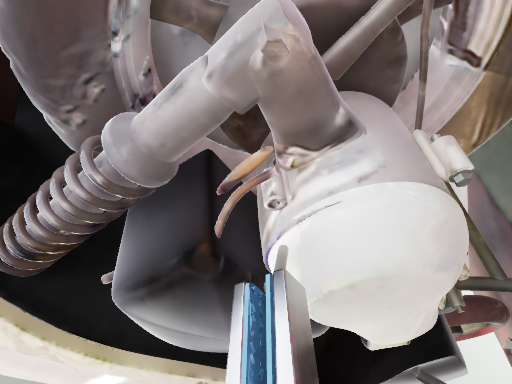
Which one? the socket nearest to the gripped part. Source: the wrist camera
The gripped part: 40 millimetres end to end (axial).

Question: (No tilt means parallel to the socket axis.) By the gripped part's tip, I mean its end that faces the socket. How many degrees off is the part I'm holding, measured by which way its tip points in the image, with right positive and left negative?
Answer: 10.3°
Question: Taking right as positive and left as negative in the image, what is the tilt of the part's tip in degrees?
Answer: 10.3°
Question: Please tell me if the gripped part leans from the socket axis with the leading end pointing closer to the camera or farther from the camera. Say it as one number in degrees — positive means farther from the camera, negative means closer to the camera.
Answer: 32.9
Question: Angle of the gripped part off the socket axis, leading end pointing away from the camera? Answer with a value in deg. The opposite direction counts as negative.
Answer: 32.9
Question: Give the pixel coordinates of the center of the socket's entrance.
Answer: (275, 204)
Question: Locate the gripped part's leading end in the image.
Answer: (283, 248)
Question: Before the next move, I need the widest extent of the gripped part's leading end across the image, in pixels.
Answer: 11 px
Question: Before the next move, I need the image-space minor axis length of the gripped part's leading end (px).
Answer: 9 px
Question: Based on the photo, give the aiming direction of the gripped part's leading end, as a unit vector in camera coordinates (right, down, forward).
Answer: [0.18, -0.37, 0.91]
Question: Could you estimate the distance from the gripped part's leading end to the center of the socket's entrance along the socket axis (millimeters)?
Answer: 30.1 mm
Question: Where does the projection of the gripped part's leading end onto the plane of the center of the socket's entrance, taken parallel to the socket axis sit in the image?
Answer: (276, 205)
